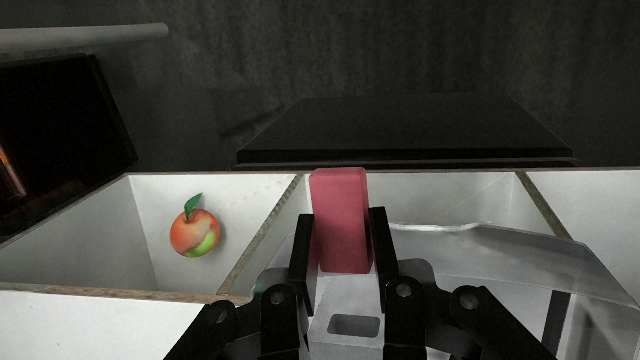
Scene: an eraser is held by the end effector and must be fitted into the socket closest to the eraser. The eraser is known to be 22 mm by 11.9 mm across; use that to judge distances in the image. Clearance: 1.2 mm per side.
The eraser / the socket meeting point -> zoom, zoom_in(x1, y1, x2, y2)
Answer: zoom_in(140, 30, 470, 360)
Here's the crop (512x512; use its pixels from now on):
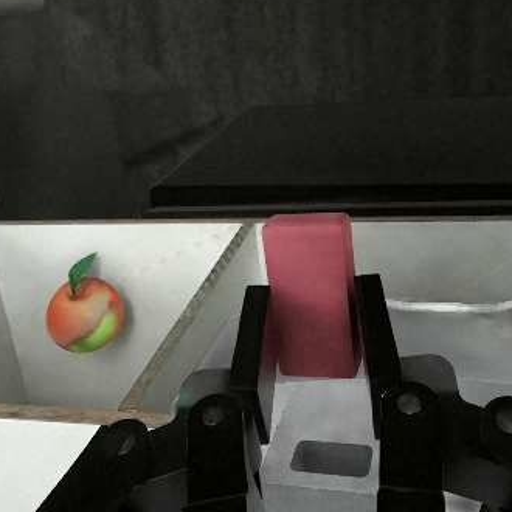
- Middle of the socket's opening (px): (331, 458)
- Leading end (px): (321, 369)
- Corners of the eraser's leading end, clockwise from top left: (289, 357), (363, 360), (356, 381), (278, 378)
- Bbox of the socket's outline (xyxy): [288, 439, 374, 478]
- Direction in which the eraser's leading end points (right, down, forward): [0.12, 0.95, 0.29]
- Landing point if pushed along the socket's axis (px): (332, 473)

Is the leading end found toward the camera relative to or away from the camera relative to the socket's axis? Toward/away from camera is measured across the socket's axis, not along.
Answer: Toward

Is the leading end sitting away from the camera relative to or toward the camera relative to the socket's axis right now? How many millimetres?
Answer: Toward, 7 mm

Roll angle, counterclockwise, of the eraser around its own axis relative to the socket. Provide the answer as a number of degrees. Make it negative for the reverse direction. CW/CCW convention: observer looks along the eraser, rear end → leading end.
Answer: -1

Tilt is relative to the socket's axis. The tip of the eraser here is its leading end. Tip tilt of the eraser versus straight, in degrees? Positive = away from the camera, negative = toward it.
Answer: -4°

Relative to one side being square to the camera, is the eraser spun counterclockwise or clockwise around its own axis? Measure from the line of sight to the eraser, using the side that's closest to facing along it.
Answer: Clockwise

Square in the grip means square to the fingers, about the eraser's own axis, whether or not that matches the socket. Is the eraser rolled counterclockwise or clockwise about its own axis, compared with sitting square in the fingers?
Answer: Clockwise
